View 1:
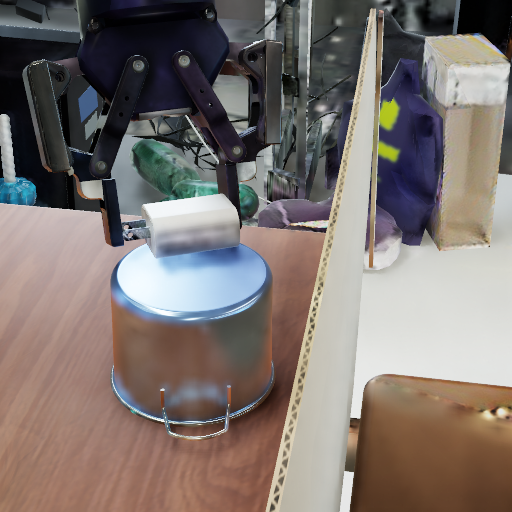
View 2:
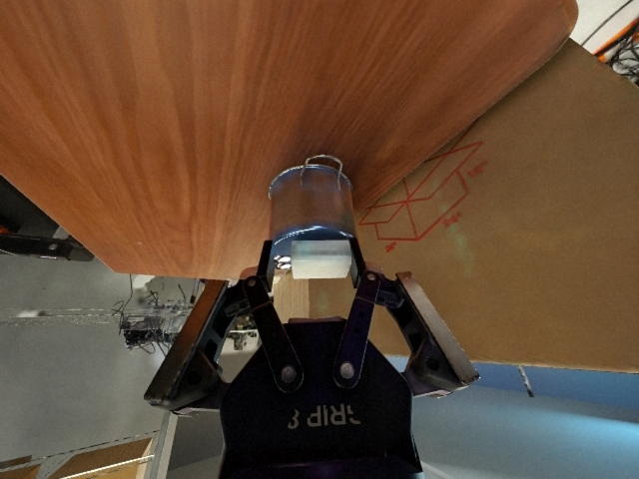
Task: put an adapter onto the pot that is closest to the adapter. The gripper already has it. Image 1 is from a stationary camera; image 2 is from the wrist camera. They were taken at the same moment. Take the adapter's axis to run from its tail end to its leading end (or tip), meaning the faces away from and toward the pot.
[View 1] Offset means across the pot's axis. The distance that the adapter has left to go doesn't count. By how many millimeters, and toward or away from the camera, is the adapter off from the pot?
19.4 mm away from the camera.

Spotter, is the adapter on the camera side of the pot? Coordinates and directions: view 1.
No

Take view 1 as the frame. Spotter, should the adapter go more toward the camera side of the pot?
Yes

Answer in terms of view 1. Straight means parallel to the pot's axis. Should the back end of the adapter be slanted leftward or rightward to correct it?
It should be slanted rightward.

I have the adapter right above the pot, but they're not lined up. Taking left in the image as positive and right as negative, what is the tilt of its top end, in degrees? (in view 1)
3°

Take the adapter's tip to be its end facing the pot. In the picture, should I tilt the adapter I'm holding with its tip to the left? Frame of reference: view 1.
Yes

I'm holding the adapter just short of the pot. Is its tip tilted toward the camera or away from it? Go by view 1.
Toward the camera.
